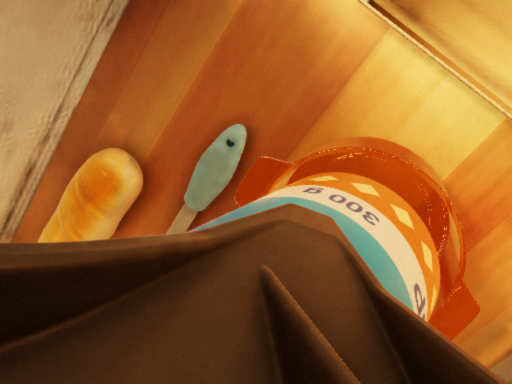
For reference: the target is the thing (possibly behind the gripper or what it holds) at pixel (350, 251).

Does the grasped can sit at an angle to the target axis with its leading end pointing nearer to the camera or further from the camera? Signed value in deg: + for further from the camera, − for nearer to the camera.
0
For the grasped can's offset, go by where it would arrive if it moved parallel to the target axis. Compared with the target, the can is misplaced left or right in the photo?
Left
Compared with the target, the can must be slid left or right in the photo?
Right
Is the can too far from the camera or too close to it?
Too close to the camera, by 6 mm.
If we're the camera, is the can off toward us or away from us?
toward us
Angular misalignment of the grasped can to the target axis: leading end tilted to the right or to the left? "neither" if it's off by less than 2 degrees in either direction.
right
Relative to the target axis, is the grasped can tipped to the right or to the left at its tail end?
left
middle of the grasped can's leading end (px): (340, 264)
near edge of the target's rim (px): (381, 157)
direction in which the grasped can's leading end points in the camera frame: [0.50, -0.22, 0.84]
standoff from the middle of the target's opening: 25 mm
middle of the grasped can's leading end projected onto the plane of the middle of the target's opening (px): (349, 237)
